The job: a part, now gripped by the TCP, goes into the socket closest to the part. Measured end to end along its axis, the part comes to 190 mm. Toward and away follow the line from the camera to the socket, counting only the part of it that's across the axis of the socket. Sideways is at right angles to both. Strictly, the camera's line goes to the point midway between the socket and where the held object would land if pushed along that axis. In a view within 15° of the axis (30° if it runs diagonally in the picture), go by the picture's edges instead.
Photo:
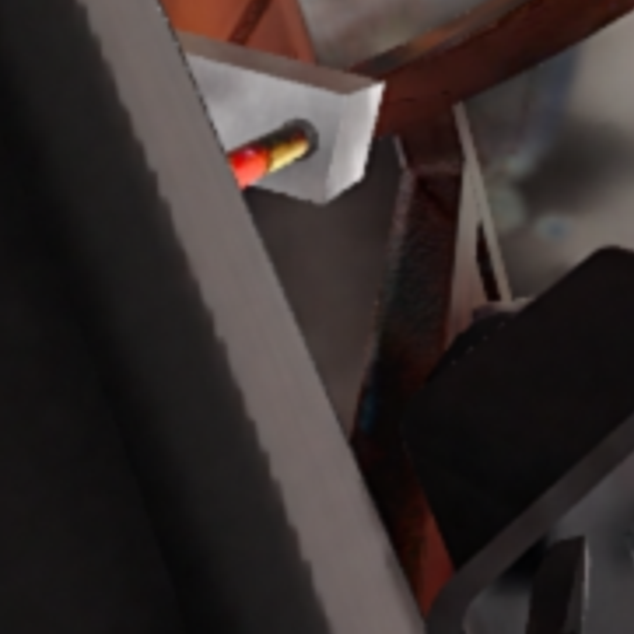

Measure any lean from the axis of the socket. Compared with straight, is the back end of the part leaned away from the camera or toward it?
Away from the camera
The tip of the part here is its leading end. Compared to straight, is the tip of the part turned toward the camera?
Yes
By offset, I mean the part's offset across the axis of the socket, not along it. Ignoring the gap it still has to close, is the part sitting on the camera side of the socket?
Yes
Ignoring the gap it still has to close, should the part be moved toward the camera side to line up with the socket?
No
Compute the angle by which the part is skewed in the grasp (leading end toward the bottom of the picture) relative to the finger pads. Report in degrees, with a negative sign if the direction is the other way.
16.7
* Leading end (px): (294, 138)
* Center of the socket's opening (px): (298, 139)
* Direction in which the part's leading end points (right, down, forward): [0.42, -0.19, 0.89]
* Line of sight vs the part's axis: 26.5°
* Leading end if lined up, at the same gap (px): (277, 148)
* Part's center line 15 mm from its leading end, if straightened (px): (273, 148)
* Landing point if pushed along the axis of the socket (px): (314, 130)
